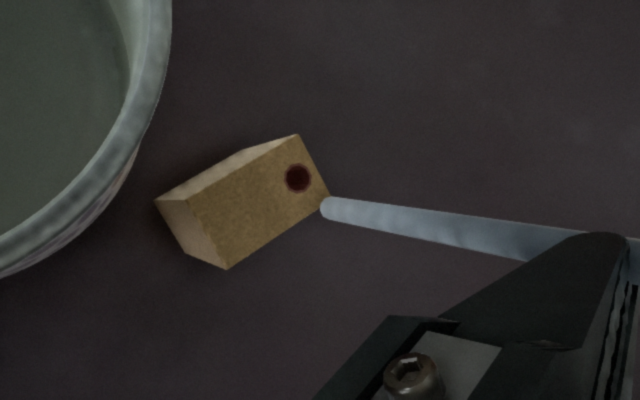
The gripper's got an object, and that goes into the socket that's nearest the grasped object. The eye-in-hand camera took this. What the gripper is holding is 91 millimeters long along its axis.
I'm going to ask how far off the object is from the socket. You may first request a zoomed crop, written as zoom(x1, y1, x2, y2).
zoom(260, 150, 390, 280)
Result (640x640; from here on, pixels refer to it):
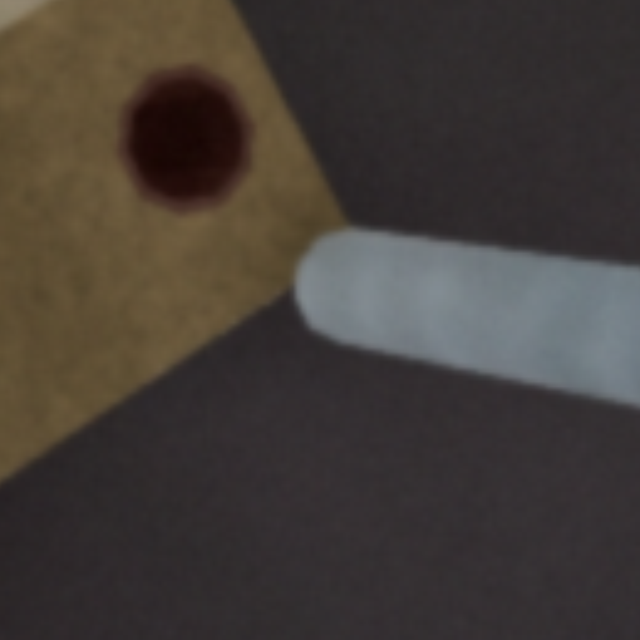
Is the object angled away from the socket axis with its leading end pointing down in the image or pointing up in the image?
Up
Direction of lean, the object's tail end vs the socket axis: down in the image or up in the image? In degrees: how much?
Down, 5°
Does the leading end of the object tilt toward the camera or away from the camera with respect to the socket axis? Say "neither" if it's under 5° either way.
neither
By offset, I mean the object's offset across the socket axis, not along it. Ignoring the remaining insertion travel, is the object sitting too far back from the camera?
Yes.
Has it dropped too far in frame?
Yes
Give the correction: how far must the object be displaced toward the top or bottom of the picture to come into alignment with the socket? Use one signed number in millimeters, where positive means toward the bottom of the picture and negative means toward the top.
-8.3 mm
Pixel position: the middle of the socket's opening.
[186, 139]
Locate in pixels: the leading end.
[337, 283]
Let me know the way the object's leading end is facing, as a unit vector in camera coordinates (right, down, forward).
[-0.51, -0.08, 0.86]
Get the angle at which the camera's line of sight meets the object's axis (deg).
32°
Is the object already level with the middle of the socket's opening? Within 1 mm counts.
Yes
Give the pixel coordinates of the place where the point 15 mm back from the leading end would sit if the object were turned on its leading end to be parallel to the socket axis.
[474, 286]
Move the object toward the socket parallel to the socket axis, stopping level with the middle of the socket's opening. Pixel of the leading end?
[330, 283]
